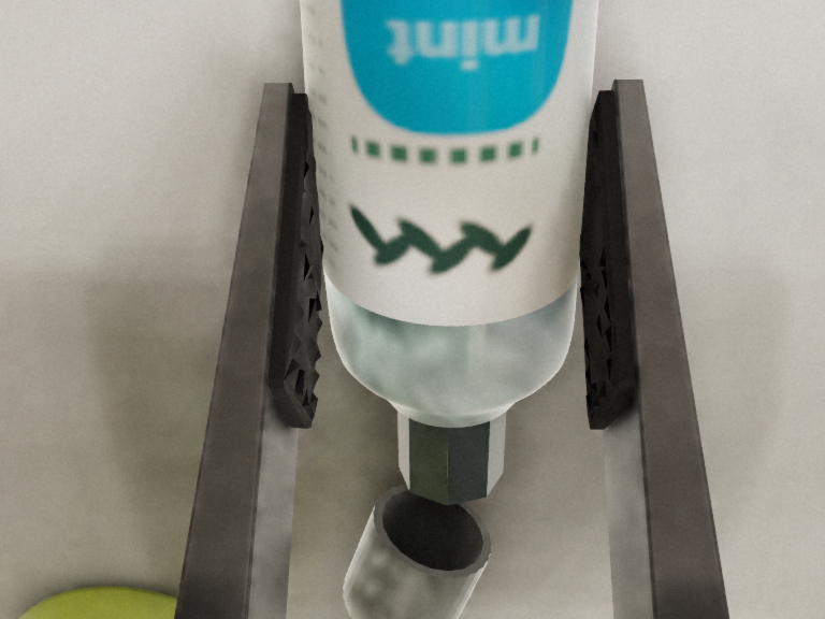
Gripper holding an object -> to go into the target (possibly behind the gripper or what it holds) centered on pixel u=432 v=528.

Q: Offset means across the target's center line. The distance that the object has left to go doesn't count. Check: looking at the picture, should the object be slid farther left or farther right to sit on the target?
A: Farther right
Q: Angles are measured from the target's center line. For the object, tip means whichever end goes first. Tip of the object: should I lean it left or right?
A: Left.
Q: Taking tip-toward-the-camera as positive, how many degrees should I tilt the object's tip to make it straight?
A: 6 degrees
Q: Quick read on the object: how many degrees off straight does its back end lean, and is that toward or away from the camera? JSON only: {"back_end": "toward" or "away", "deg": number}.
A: {"back_end": "toward", "deg": 6}
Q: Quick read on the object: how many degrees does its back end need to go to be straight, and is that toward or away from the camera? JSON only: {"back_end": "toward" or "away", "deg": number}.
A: {"back_end": "away", "deg": 6}
